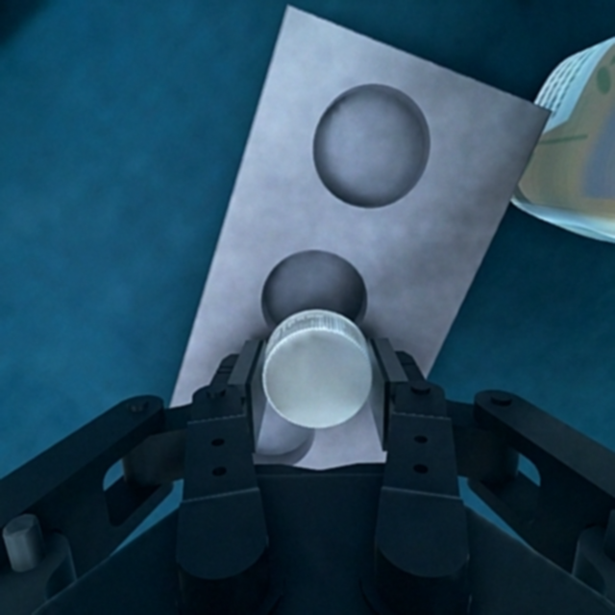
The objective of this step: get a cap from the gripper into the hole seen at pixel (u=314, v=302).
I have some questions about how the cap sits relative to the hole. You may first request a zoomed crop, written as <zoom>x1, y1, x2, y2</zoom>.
<zoom>160, 140, 530, 510</zoom>
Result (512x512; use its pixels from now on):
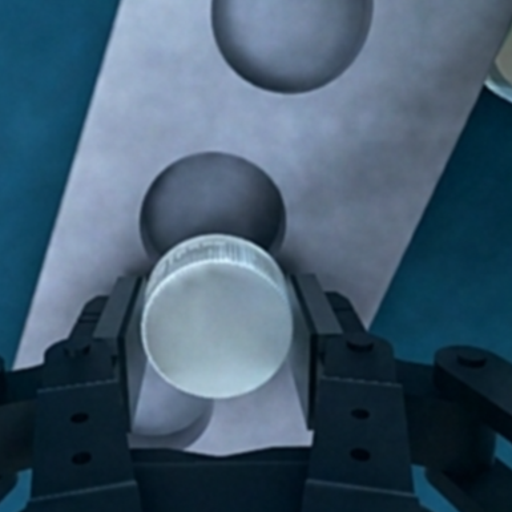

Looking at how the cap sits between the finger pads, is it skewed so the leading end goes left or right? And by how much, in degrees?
right, 0.4 degrees

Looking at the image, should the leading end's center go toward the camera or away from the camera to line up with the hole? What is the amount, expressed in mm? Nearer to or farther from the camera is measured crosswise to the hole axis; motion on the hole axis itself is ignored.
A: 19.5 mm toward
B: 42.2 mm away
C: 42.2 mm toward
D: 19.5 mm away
A

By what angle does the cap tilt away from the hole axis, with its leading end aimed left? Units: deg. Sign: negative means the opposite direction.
-0.8

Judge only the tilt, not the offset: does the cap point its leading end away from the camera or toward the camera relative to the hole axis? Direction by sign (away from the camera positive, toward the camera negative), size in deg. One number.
0.8
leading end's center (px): (216, 302)
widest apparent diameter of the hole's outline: 147 px
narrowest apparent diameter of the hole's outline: 140 px
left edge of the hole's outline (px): (139, 227)
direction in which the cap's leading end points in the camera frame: [0.02, -0.28, 0.96]
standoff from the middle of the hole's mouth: 4.9 mm
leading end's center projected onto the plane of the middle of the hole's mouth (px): (216, 295)
